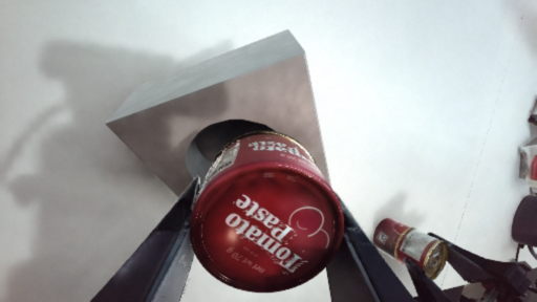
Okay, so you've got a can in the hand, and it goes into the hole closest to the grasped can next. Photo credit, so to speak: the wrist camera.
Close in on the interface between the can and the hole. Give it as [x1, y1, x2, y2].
[160, 60, 400, 300]
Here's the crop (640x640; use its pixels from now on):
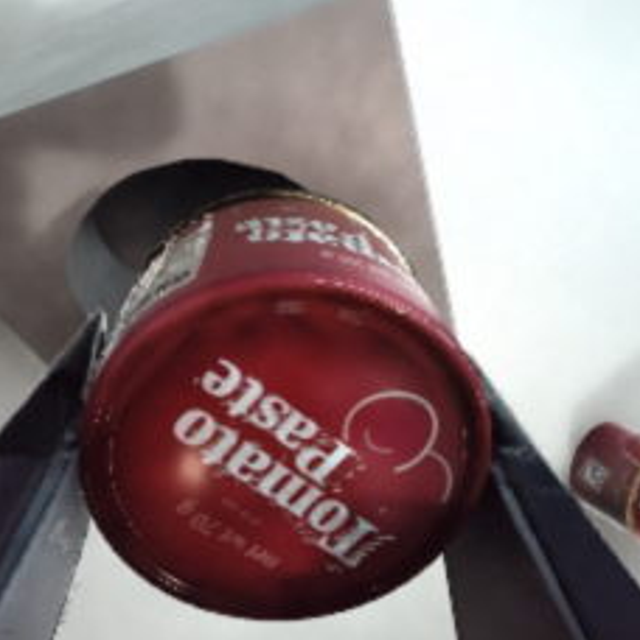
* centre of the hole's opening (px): [215, 279]
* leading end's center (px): [277, 330]
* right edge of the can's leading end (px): [421, 324]
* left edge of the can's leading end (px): [130, 337]
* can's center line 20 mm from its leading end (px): [281, 388]
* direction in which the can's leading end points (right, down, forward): [-0.05, -0.30, 0.95]
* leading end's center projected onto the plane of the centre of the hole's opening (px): [272, 279]

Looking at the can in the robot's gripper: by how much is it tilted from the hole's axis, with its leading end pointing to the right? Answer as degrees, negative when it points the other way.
2

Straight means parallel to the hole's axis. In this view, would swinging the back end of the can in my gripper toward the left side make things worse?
Yes

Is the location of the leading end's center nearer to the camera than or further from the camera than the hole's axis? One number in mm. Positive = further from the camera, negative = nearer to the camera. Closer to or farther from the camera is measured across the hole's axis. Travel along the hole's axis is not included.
1

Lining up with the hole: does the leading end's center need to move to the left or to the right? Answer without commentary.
left

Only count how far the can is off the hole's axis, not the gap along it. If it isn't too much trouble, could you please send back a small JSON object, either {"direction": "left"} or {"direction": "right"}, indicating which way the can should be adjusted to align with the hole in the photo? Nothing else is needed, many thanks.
{"direction": "left"}

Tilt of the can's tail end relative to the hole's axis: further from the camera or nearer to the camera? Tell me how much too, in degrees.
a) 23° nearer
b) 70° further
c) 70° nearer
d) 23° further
a
